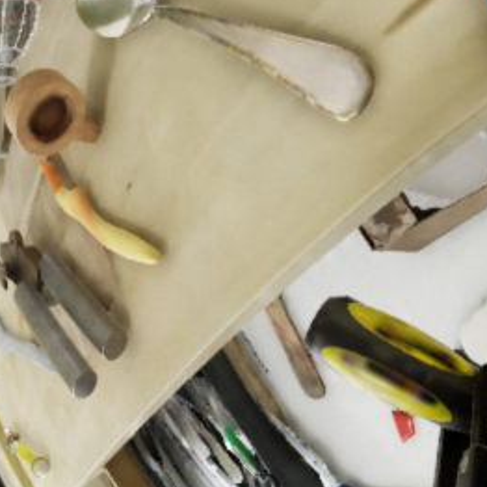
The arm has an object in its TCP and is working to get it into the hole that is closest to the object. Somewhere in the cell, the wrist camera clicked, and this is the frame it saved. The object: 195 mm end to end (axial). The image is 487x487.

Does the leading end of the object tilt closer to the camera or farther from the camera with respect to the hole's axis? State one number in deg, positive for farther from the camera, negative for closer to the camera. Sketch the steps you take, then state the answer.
If it were straight, the object would be seen about 69° from end-on
It's seen about 79° from end-on
Its tail end leans 79 - 69 = 10° farther from the camera, so its leading end points closer to the camera
Final answer: -10

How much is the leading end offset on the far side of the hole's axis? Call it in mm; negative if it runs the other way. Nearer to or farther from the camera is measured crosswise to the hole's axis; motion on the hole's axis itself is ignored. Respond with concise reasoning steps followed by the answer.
Leading end at [315, 318], hole at [51, 119]
Gap along the axis ≈ 180.0 mm
Pushed straight in, it lands at [86, 115]
Its miss has a component of 23.2 px farther from the camera
Scale that way ≈ 1.49 px/mm
Offset = 23.2 / 1.49 = 15.6 mm
Final answer: +15.6

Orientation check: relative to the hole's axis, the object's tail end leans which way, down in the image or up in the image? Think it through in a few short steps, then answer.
Leading end at [315, 318]
50 mm back along its center line: [446, 390]
If it were straight, that would be at [433, 412]
The difference has a component of 27.1 px up in the image
At about 3.07 px/mm, that's 27.1 / 3.07 = 8.8 mm
Its tail end leans asin(8.8 / 50) = 10° that way, so its leading end points down in the image
Final answer: up
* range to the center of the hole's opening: 27.3 cm
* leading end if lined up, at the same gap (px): [272, 343]
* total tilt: 14°
